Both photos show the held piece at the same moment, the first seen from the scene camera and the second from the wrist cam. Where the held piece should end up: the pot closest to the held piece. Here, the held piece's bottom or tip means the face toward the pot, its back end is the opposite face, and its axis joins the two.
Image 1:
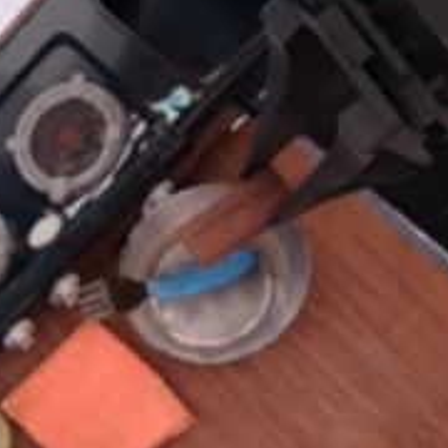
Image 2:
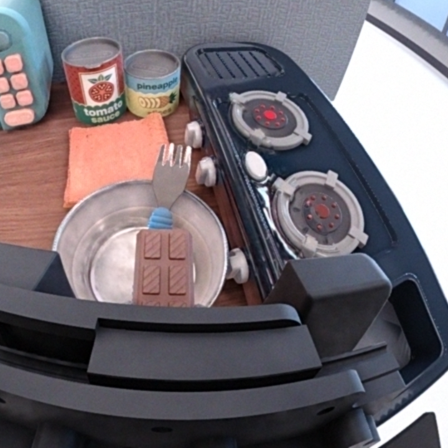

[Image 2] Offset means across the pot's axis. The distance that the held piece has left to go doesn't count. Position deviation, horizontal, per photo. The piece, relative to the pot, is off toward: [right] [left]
Right

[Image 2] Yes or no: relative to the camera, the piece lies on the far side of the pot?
No

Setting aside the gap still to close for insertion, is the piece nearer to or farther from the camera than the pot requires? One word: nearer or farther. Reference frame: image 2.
nearer
